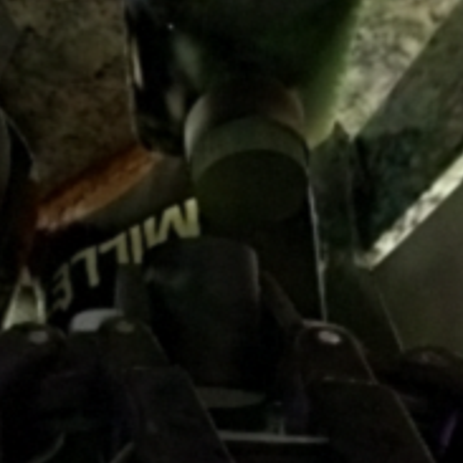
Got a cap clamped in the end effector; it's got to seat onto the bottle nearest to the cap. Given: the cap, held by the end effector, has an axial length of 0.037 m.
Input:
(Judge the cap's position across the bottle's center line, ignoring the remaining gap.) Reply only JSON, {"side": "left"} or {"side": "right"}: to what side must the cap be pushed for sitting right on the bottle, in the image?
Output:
{"side": "right"}
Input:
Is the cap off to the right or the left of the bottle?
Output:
It's off to the left.
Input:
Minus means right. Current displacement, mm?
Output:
14.6 mm
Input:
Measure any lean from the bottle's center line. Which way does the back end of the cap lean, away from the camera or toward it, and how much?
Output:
Away from the camera, 18 degrees.
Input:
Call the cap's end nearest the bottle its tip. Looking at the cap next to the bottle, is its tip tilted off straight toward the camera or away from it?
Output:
Its tip is tilted off toward the camera.
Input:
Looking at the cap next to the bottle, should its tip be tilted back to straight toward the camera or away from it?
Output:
Its tip should be tilted back away from the camera.
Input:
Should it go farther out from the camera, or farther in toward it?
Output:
Farther in toward the camera, 18.5 mm.
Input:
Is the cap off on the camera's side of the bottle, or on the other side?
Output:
the other side
